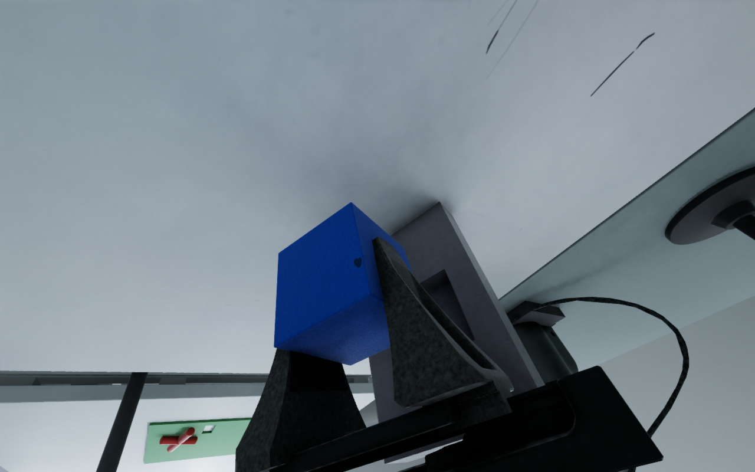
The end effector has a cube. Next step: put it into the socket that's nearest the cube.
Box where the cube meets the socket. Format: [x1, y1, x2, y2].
[280, 100, 570, 390]
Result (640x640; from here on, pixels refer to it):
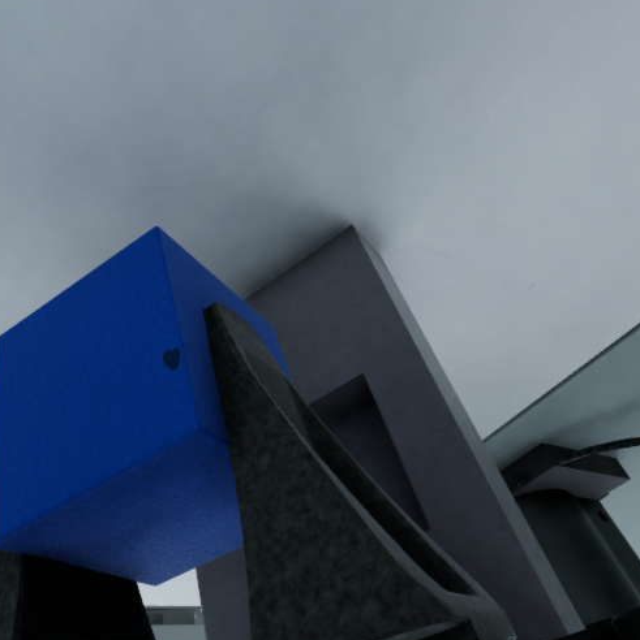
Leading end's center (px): (219, 450)
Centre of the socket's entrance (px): (320, 481)
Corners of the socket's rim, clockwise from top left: (238, 446), (363, 372), (430, 529), (273, 601)
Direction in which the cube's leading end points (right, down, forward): [0.56, 0.47, 0.68]
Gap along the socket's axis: 44 mm
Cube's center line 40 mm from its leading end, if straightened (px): (99, 390)
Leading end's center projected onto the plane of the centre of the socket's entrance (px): (311, 496)
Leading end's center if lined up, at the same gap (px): (229, 433)
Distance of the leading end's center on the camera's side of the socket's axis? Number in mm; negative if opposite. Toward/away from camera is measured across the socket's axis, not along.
-1
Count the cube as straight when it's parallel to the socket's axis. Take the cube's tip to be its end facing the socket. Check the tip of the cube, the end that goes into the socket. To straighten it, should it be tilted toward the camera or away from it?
Toward the camera
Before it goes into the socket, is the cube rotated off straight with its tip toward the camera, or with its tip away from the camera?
It's rotated with its tip away from the camera.
